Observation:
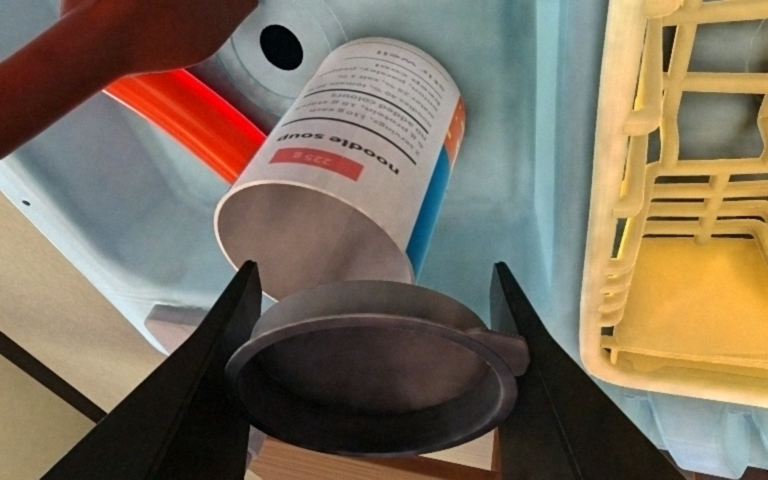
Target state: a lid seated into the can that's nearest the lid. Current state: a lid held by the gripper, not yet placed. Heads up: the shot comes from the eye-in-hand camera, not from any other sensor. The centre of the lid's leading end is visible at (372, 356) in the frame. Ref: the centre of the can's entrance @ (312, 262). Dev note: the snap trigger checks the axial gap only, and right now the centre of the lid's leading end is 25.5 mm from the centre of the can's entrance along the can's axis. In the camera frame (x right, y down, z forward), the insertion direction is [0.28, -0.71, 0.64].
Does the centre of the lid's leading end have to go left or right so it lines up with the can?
Left
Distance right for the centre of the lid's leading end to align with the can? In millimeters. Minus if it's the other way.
-25
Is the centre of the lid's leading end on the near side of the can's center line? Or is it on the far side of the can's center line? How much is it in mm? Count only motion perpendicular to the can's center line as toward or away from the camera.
Near side, 10 mm
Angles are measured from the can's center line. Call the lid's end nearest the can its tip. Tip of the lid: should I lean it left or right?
Right.
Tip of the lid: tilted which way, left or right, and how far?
13.8° to the left
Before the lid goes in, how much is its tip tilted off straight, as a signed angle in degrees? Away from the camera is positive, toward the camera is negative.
+7.0°
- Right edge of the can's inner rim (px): (406, 302)
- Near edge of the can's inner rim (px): (331, 195)
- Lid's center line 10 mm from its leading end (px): (370, 394)
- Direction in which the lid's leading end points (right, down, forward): [0.02, -0.71, 0.70]
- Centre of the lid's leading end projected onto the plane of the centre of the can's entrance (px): (398, 277)
